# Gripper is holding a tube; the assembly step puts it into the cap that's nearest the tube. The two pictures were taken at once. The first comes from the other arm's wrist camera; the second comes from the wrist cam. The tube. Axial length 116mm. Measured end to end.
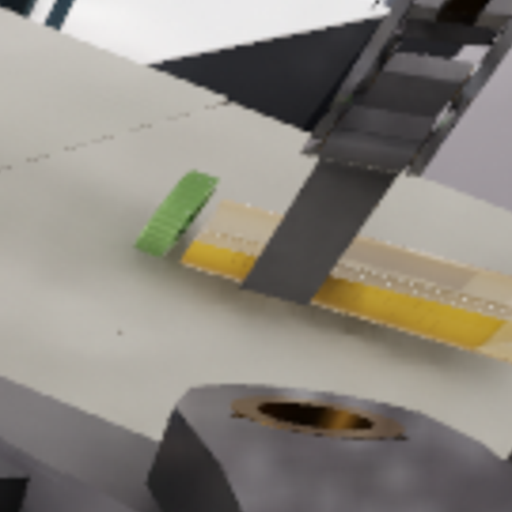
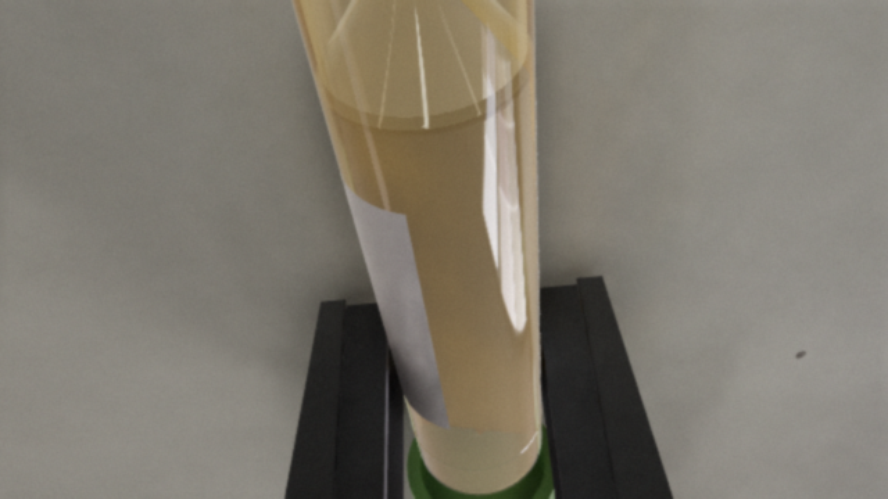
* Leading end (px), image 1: (201, 231)
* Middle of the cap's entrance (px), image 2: (482, 460)
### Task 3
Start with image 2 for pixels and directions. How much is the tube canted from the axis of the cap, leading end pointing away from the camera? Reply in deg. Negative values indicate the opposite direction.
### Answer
4
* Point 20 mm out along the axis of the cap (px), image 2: (476, 411)
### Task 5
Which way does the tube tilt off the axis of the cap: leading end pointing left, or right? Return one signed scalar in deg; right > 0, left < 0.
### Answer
1
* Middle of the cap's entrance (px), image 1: (190, 219)
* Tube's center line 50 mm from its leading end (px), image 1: (343, 271)
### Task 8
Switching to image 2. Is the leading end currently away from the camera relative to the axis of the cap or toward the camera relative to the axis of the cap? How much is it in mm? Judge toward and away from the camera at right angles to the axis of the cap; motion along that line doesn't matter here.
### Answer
Away, 2.8 mm
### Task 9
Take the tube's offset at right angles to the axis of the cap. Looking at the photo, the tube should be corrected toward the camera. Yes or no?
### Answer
Yes
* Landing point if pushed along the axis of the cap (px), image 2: (481, 449)
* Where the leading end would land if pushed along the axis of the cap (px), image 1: (186, 226)
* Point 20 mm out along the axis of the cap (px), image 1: (242, 238)
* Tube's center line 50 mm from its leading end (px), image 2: (459, 301)
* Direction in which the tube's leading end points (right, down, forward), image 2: [0.11, 0.65, 0.75]
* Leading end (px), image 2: (479, 436)
